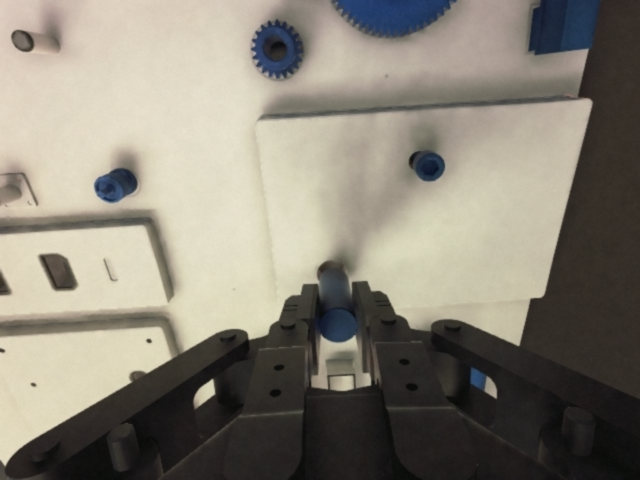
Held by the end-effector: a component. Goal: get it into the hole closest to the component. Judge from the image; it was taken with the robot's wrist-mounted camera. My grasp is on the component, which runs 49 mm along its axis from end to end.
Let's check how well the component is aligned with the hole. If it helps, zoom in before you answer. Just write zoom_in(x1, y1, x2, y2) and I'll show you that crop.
zoom_in(240, 230, 390, 380)
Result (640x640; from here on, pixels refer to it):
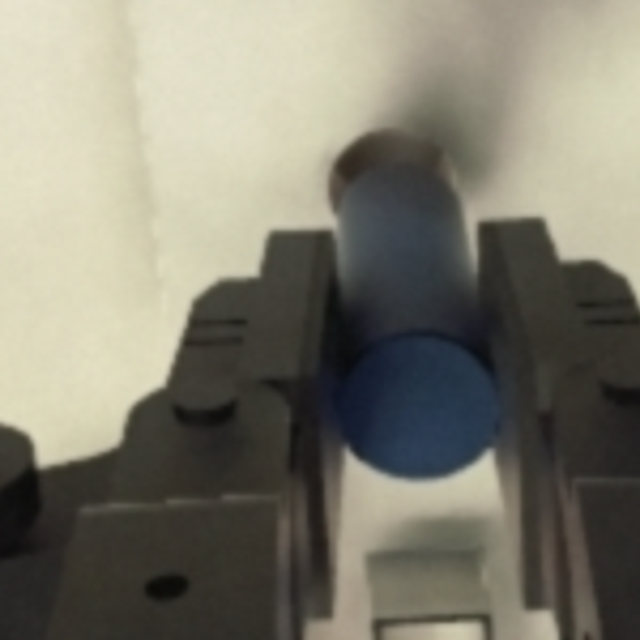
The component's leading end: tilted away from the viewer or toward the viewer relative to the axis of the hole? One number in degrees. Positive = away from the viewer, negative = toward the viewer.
11
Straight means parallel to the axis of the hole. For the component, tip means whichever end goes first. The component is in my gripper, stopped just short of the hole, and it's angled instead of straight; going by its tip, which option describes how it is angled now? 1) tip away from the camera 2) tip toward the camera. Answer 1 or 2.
1
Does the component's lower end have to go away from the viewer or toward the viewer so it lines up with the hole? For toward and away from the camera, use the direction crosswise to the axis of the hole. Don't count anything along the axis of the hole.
Toward
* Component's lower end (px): x=400, y=220
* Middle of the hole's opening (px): x=392, y=188
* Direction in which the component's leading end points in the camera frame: [0.00, -0.24, 0.97]
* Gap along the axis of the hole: 0.47 cm
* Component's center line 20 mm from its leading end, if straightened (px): x=411, y=313
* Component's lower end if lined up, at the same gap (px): x=394, y=207
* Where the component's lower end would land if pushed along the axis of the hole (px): x=398, y=201
